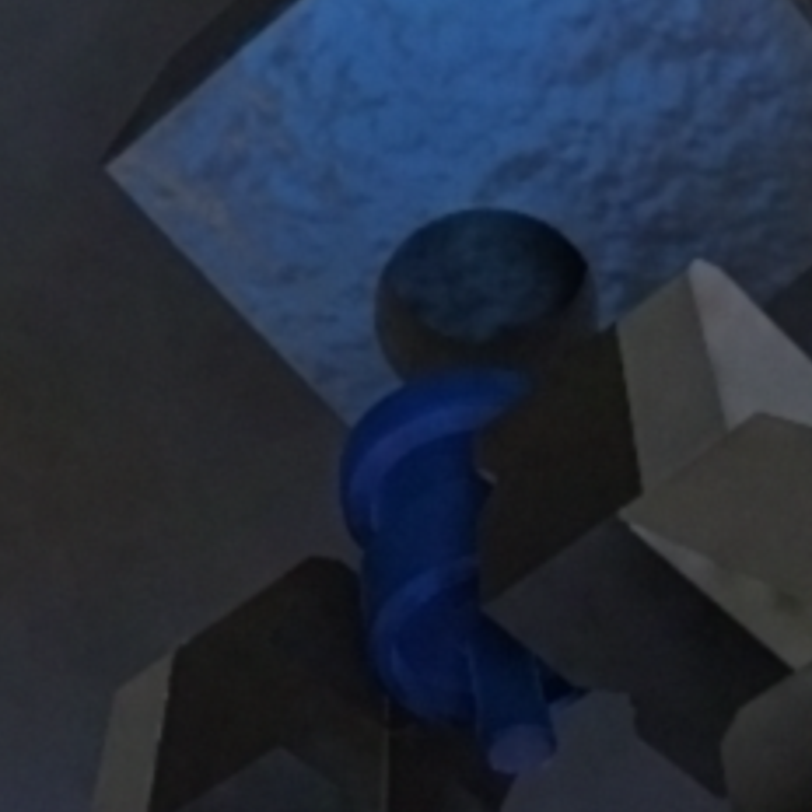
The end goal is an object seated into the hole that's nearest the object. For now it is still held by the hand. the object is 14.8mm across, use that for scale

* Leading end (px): [464, 461]
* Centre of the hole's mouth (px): [486, 314]
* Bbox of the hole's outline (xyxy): [373, 207, 599, 415]
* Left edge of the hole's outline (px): [372, 310]
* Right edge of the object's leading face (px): [590, 453]
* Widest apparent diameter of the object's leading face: 253 px
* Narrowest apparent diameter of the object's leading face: 187 px
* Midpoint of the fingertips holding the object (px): [492, 541]
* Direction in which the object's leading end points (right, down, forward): [-0.09, -0.42, 0.90]
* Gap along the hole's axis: 26 mm
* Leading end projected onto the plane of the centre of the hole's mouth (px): [472, 298]
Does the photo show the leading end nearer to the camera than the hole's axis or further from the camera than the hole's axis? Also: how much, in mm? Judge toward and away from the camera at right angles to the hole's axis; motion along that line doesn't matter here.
Nearer, 1 mm
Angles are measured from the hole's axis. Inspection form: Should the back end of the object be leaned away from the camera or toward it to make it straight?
The back end should be leaned 13.6° toward the camera.
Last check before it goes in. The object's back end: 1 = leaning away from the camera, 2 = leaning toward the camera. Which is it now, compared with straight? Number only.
1
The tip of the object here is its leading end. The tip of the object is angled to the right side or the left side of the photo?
It is angled to the left side.
